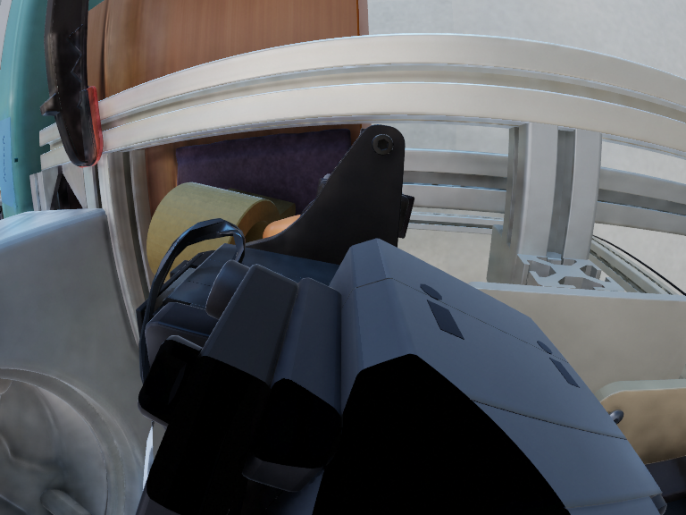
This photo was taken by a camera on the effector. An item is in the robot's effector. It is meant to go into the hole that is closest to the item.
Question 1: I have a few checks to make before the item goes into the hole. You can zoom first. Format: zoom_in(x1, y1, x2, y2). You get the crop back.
zoom_in(150, 110, 390, 350)
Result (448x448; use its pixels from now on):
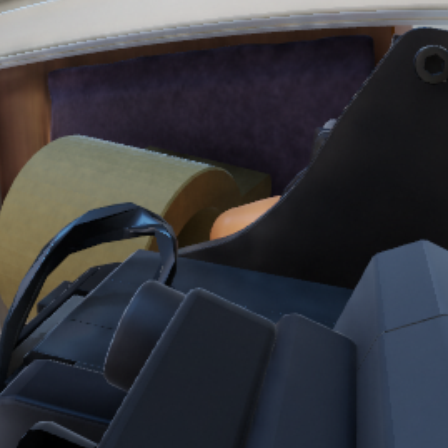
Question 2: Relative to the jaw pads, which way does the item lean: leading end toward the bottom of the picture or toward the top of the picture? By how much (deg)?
Can't tell exactly from this view: somewhere between 3° up and 37° down. A closer look or another angle would help.
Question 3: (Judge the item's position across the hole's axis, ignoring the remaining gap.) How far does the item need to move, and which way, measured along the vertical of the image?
11 mm toward the bottom
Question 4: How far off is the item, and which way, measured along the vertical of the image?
11 mm toward the top
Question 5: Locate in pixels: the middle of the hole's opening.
(196, 275)
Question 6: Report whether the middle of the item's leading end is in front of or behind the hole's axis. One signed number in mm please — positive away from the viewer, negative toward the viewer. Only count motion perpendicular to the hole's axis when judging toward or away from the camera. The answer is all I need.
-8
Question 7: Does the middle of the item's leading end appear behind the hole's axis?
No
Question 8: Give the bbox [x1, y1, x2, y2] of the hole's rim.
[158, 206, 228, 342]
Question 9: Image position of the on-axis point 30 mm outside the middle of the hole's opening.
(304, 309)
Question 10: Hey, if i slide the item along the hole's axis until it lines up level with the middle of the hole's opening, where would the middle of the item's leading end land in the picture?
(195, 228)
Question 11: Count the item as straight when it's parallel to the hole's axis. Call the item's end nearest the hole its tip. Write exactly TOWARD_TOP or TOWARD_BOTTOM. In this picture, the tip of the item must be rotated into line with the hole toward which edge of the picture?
TOWARD_TOP
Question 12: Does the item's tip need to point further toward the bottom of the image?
No
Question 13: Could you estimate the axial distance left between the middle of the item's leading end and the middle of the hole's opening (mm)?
5 mm
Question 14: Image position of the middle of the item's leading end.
(212, 233)
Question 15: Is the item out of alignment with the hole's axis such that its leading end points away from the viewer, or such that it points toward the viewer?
Toward
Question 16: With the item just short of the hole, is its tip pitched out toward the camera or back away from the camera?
Out toward the camera
